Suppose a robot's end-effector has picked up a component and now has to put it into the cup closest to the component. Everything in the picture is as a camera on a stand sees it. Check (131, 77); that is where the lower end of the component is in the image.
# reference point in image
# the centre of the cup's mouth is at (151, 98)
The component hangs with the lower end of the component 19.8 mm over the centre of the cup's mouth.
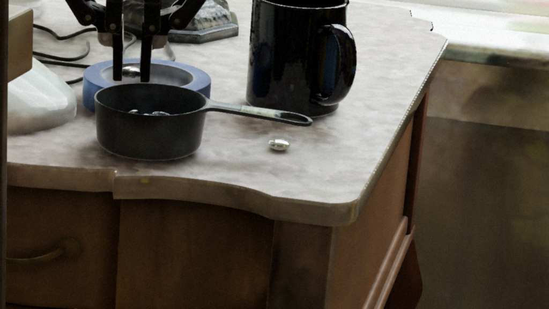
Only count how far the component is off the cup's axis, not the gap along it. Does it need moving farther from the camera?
Yes.
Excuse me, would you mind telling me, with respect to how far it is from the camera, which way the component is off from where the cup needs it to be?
Too near the camera
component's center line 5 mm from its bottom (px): (132, 70)
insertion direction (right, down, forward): [-0.08, 0.95, 0.32]
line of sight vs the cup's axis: 73.2°
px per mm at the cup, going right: 1.3
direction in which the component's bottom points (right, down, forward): [-0.07, 0.95, 0.32]
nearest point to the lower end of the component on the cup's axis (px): (152, 74)
